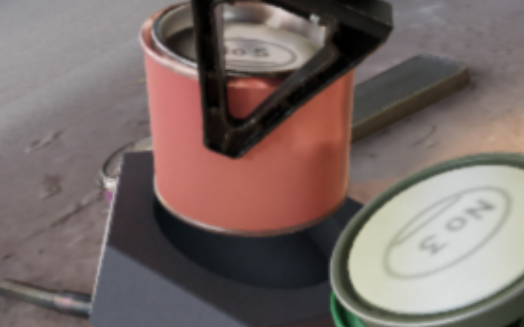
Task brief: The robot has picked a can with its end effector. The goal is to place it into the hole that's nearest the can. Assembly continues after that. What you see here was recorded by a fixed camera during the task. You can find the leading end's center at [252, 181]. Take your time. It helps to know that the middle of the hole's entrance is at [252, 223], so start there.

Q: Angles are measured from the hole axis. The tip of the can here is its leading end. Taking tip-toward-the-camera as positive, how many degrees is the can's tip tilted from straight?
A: -2 degrees
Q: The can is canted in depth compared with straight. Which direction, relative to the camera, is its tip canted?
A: Away from the camera
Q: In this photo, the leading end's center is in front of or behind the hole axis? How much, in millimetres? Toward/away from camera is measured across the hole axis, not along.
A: 0.0 mm
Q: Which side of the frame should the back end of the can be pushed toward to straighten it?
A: Right
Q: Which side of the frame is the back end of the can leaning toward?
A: Left
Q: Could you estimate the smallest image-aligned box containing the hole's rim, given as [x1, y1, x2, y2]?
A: [153, 166, 347, 289]
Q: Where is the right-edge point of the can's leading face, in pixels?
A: [349, 191]
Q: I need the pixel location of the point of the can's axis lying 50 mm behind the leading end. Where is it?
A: [252, 69]
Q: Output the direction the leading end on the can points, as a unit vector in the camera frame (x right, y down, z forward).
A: [-0.03, 0.80, 0.60]
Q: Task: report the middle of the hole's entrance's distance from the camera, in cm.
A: 36.6 cm
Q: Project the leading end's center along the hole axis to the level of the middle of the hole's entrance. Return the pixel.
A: [239, 218]
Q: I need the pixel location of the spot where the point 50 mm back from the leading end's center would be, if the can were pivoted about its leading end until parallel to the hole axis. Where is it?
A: [287, 74]
